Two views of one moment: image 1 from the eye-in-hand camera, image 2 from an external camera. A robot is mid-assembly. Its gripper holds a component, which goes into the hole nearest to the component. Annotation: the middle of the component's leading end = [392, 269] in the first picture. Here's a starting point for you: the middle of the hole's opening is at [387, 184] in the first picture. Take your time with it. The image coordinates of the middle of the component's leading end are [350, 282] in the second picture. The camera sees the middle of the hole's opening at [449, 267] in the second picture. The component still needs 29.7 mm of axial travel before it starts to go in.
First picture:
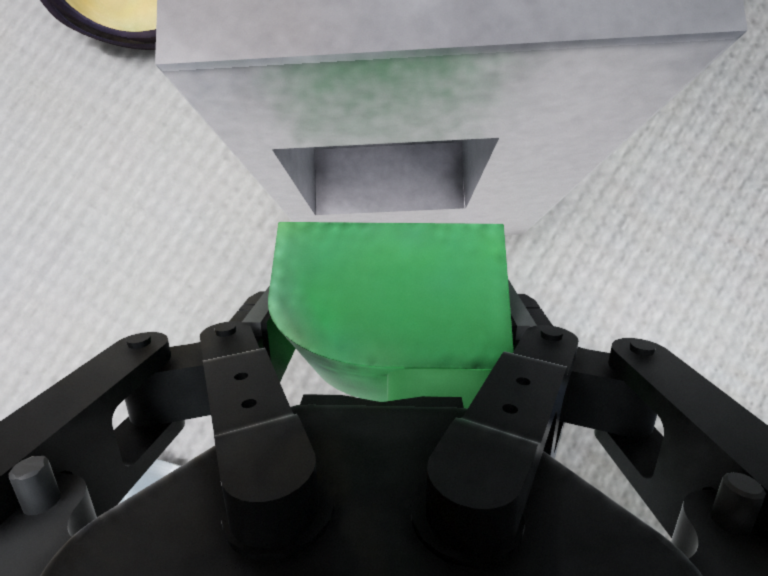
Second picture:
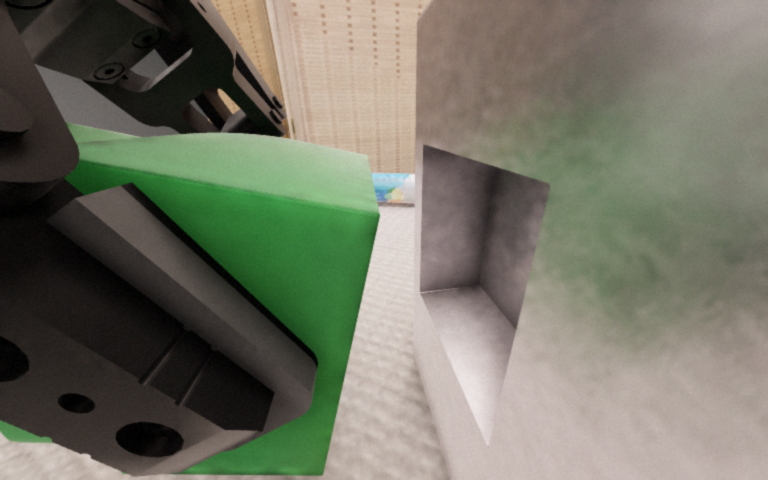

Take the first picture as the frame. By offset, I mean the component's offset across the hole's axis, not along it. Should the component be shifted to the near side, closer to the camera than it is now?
Yes

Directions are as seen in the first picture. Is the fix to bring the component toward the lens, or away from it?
Toward the lens, 1 mm.

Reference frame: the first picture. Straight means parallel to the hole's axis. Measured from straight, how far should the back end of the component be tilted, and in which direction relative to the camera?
14°, away from the camera

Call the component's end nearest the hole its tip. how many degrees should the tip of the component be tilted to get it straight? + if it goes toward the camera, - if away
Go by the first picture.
+14°

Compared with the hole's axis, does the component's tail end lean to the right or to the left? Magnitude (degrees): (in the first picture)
left, 3°

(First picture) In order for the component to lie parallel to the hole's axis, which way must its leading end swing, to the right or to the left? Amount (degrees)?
left, 3°

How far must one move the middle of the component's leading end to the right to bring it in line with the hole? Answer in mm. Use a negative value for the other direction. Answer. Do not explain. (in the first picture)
0

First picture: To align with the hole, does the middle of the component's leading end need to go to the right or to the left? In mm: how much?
0 mm
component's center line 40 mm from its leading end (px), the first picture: [388, 387]
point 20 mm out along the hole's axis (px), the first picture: [390, 240]
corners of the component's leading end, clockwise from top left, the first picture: [277, 221], [504, 223], [470, 302], [317, 300]
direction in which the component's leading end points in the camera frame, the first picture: [0.03, -0.93, 0.37]
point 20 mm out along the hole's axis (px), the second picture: [383, 274]
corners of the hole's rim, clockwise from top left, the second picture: [423, 144], [550, 183], [488, 448], [419, 292]
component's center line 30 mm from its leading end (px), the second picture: [239, 267]
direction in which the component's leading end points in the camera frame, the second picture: [0.97, 0.16, 0.16]
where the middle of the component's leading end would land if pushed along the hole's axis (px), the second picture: [449, 270]
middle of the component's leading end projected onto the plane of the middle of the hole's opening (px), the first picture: [388, 185]

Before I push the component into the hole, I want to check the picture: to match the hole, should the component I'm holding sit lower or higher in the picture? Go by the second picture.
higher

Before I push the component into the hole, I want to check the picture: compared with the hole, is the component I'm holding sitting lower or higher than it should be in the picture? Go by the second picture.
lower
